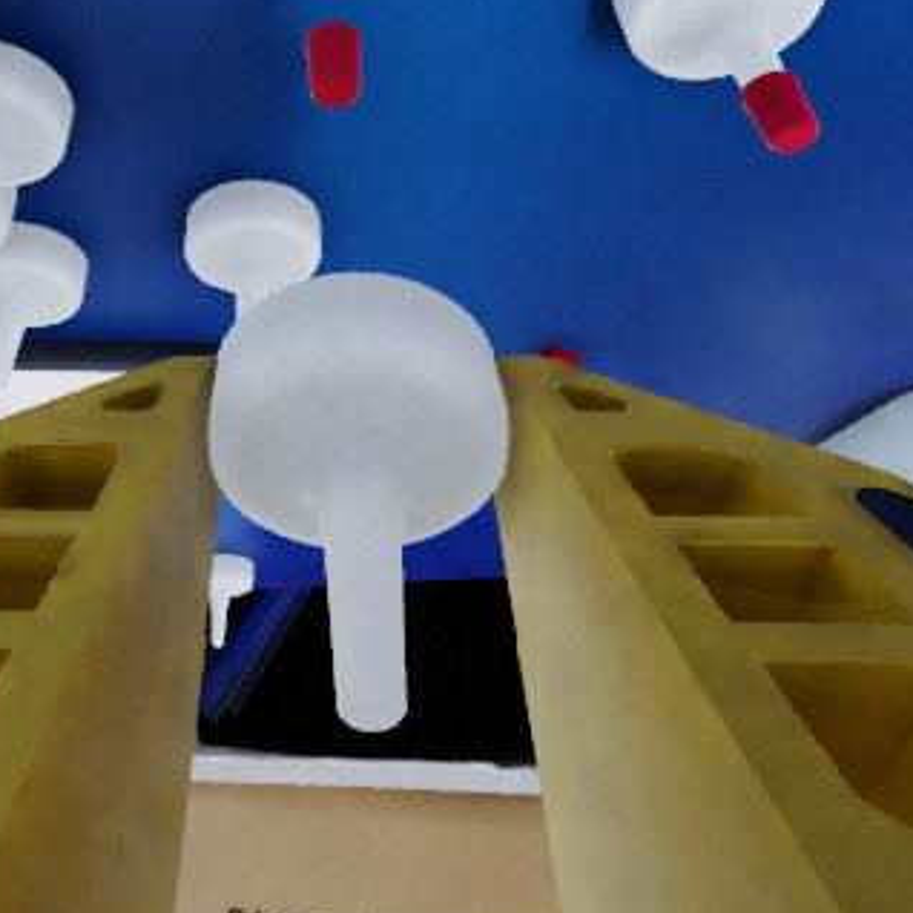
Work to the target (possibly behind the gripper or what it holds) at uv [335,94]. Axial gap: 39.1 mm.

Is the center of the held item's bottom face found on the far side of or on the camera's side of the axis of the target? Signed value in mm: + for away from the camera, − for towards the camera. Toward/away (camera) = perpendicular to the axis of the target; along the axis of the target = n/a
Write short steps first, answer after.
Leading end at [353, 381], target at [335, 94]
Gap along the axis ≈ 39.1 mm
Pushed straight on, it lands at [338, 133]
Its miss has a component of 39.1 px away from the camera
Scale that way ≈ 4.91 px/mm
Offset = 39.1 / 4.91 = 8.0 mm
=> 8.0
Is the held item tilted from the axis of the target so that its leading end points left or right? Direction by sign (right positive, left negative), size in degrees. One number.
0
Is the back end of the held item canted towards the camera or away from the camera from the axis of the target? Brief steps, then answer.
If it were straight, the held item would be seen about 64° from end-on
It's seen about 45° from end-on
Its back end leans 64 - 45 = 19° towards the camera, so its leading end points away from the camera
=> towards
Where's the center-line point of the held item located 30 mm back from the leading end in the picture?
[368, 641]
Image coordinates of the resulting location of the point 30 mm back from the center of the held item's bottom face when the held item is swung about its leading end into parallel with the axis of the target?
[372, 682]
